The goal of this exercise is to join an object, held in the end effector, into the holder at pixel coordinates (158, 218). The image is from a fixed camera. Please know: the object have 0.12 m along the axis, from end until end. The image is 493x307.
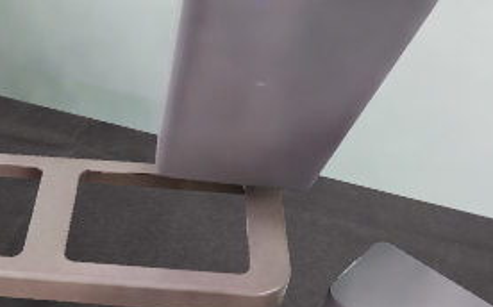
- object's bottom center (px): [234, 136]
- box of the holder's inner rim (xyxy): [61, 169, 251, 275]
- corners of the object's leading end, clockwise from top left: [162, 83], [310, 99], [313, 194], [153, 177]
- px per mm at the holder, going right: 2.9
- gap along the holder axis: 7.7 mm
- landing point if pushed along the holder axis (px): [231, 152]
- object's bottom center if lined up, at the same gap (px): [160, 202]
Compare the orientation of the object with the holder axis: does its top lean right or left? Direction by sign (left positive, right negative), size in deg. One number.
-4.9
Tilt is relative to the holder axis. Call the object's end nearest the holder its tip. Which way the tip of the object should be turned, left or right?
It should be turned to the right.
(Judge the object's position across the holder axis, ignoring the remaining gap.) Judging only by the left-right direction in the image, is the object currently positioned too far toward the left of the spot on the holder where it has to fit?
No
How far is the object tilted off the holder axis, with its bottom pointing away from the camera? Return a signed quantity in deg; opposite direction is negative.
15.0
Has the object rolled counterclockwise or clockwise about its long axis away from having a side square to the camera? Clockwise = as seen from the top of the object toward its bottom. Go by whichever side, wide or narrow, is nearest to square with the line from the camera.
counterclockwise
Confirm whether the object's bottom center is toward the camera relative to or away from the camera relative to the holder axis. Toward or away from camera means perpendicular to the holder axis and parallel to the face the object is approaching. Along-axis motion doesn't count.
away
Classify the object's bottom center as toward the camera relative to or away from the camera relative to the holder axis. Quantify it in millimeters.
away, 40.2 mm
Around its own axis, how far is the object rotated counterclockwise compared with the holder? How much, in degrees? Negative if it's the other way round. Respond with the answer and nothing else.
0.0
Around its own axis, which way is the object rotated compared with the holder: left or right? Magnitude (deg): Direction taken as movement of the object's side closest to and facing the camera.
0.0°
